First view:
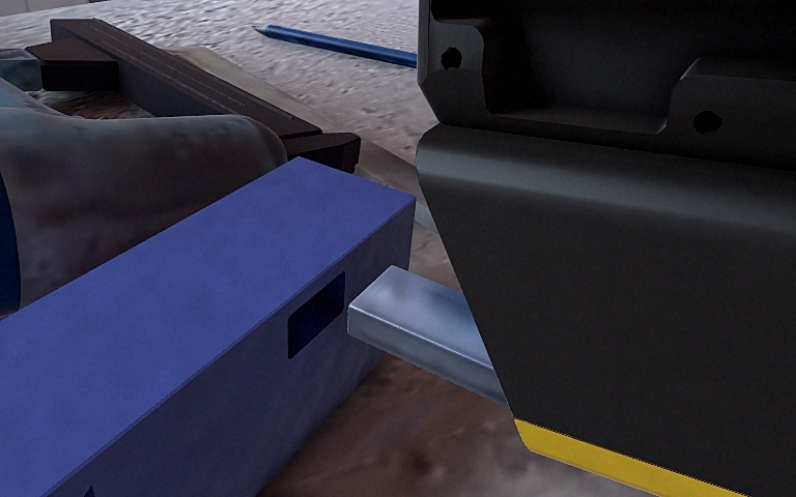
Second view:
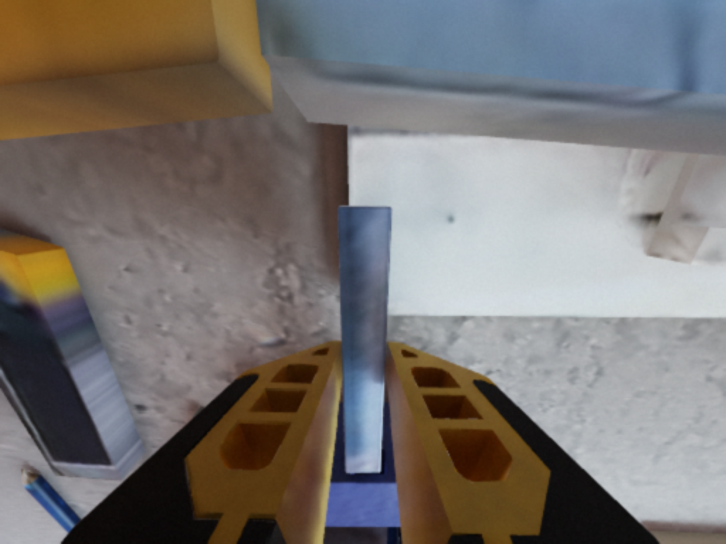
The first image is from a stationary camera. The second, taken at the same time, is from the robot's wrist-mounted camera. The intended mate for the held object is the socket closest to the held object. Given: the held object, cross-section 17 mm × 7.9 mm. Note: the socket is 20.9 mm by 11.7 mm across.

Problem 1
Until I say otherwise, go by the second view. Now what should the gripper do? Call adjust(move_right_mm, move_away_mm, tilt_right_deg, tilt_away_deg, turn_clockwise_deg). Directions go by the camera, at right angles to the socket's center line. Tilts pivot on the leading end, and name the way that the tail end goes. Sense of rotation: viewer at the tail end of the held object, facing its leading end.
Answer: adjust(2.1, 7.9, 0, 0, 1)
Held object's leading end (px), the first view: [369, 297]
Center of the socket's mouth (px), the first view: [317, 314]
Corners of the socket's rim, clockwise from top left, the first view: [287, 317], [345, 269], [343, 311], [287, 362]
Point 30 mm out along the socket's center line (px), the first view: [442, 369]
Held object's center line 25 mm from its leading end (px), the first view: [480, 345]
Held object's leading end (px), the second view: [362, 464]
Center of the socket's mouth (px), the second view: [366, 461]
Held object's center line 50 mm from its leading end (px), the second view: [363, 383]
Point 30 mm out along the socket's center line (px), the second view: [367, 420]
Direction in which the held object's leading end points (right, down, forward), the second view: [0.00, 0.95, 0.31]
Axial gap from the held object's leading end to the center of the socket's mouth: 0.011 m
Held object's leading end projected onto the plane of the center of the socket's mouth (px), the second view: [362, 478]
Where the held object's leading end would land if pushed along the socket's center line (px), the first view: [324, 279]
